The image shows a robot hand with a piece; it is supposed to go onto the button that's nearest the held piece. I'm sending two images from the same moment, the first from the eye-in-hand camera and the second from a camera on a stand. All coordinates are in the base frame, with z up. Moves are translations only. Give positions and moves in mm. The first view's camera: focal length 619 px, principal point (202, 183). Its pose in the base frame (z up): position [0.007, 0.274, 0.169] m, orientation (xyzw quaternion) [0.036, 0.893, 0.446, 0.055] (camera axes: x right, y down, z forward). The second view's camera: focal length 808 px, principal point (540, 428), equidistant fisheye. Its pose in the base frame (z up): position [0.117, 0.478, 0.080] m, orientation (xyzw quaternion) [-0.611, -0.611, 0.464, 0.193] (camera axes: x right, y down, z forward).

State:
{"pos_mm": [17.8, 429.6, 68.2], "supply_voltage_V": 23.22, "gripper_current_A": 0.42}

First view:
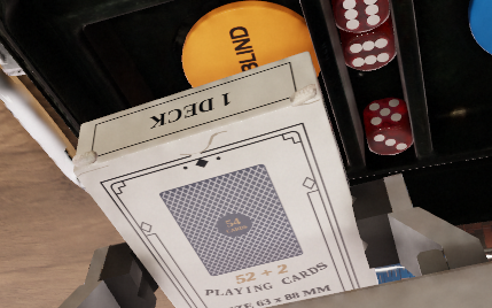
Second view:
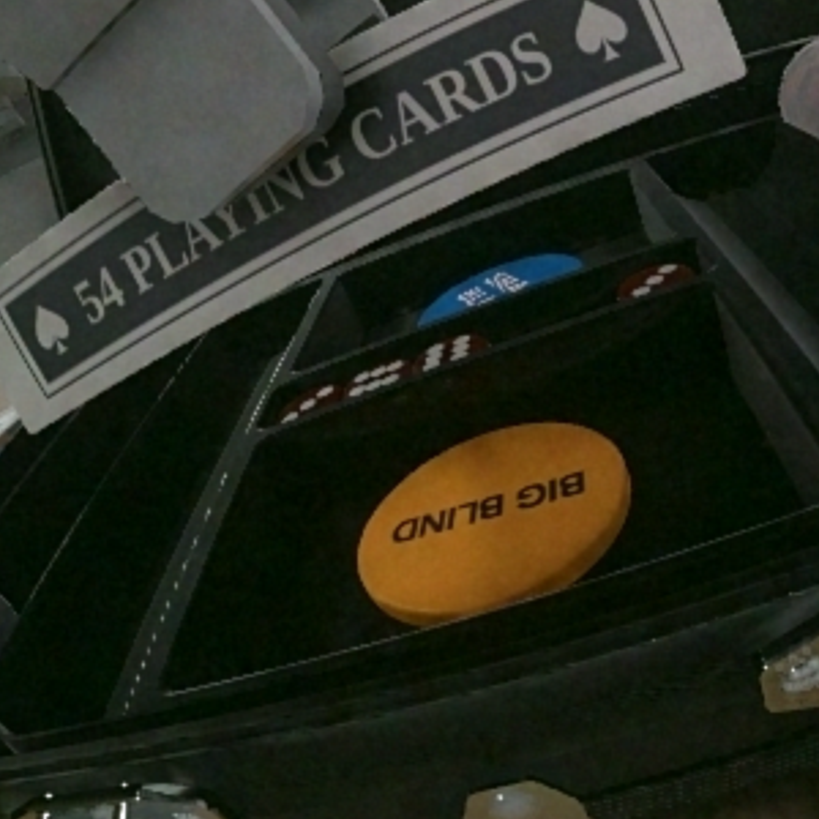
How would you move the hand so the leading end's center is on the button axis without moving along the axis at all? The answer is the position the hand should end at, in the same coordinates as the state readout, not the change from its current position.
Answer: [15.8, 423.4, 68.2]

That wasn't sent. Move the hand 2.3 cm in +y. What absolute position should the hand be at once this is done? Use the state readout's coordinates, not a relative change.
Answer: [17.8, 452.6, 68.2]

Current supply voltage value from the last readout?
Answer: 23.22 V
